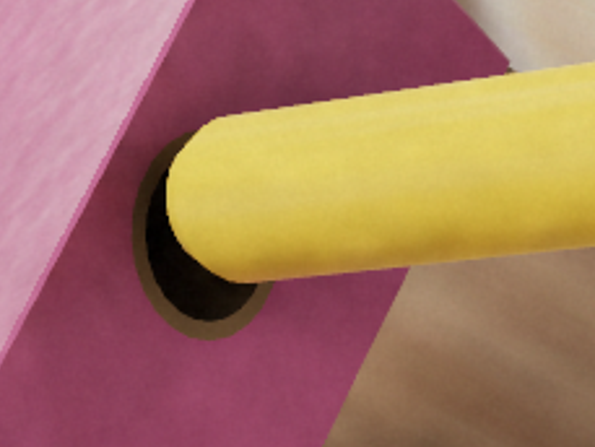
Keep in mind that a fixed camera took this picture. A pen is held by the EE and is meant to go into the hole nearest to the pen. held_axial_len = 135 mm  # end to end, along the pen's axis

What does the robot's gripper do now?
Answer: Swing the pen's rear end 3° toward the bottom of the picture and 2° away from the viewer, pivoting on its leading end. Shift the pen 3.0 mm toward the bottom of the picture and 5.7 mm away from the viewer. Then slide it straight in.
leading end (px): (215, 201)
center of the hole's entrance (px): (208, 234)
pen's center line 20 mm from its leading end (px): (373, 179)
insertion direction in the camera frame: [-0.70, 0.03, 0.71]
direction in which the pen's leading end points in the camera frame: [-0.67, 0.08, 0.74]
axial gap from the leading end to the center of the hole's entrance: 6.9 mm
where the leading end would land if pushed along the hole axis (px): (160, 204)
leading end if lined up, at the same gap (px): (263, 232)
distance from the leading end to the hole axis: 6.4 mm
